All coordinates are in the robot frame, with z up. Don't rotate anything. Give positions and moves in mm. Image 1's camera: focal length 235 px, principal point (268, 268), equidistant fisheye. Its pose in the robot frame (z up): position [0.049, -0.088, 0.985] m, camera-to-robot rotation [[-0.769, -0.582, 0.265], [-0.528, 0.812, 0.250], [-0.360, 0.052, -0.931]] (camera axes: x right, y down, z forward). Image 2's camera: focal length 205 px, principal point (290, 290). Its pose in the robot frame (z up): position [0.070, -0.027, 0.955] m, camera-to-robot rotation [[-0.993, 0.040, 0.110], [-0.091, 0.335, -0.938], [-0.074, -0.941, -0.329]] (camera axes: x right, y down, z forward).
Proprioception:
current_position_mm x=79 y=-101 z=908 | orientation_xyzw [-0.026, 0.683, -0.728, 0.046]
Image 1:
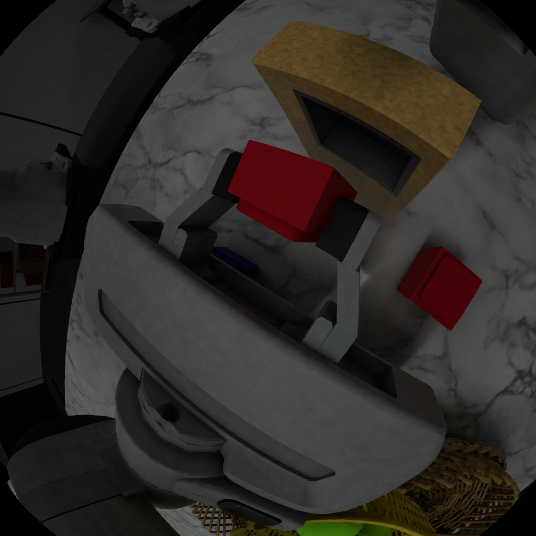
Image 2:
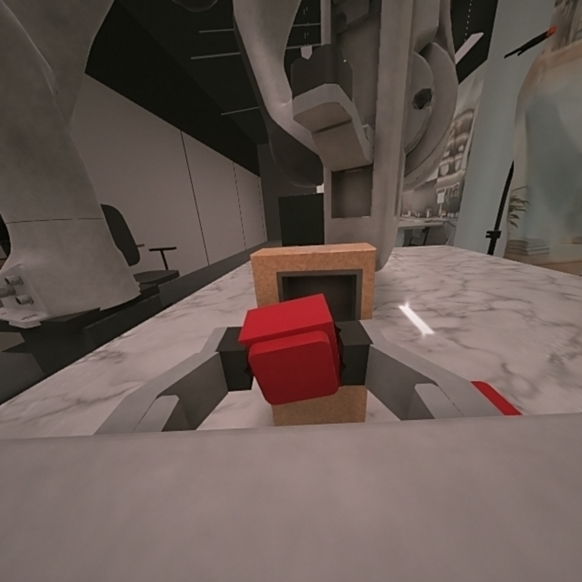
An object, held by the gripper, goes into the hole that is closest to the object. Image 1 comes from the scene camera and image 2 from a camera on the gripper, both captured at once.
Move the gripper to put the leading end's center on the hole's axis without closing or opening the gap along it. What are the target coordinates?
x=68 y=-100 z=913
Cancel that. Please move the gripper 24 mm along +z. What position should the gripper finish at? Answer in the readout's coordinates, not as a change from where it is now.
x=79 y=-101 z=932
